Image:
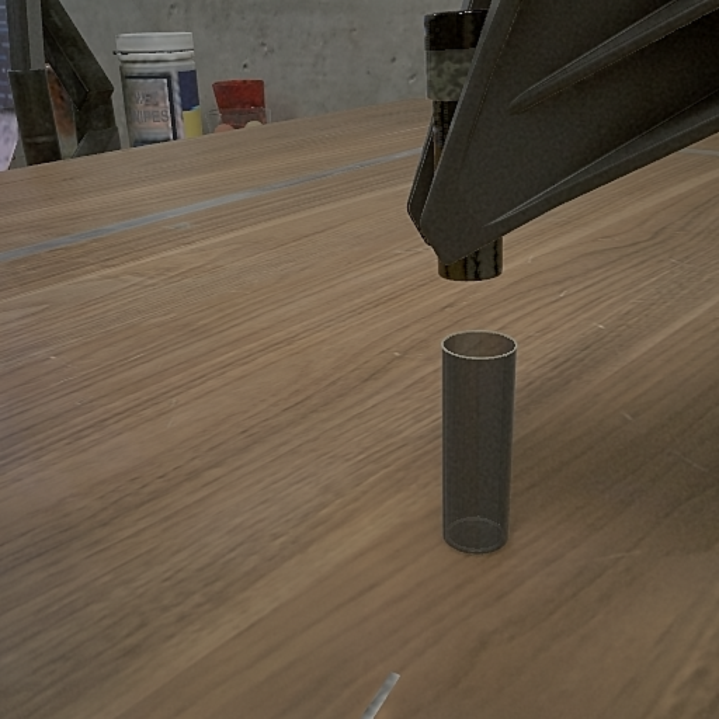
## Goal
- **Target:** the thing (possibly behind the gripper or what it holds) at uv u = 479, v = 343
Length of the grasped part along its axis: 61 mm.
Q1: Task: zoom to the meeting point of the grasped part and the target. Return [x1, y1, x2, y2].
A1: [390, 210, 550, 370]
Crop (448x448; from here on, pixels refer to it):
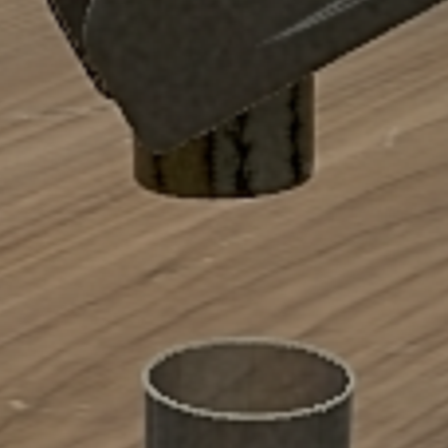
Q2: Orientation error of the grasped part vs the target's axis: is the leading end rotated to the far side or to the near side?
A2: Near side
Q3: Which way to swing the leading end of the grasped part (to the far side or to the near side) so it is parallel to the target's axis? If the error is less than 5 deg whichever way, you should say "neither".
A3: neither
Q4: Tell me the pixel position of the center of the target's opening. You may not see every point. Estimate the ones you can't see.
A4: (248, 375)
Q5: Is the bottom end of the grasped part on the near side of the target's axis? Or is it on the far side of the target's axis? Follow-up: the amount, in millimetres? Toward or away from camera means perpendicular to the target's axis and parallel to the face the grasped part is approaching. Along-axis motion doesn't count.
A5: Far side, 3.4 mm
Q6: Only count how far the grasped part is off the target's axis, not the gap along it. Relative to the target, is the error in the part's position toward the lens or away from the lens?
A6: Away from the lens
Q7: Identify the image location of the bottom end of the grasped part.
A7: (223, 178)
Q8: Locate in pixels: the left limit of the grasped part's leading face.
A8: (133, 180)
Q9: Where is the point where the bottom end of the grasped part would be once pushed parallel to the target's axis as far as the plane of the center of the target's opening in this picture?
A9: (220, 361)
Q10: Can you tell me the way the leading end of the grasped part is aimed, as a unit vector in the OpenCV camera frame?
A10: [0.06, 0.94, 0.34]
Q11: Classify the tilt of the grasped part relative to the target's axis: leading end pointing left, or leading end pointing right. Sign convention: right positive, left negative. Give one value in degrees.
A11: 2
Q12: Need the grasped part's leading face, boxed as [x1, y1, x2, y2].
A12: [133, 156, 314, 202]
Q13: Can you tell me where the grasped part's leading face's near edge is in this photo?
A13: (222, 202)
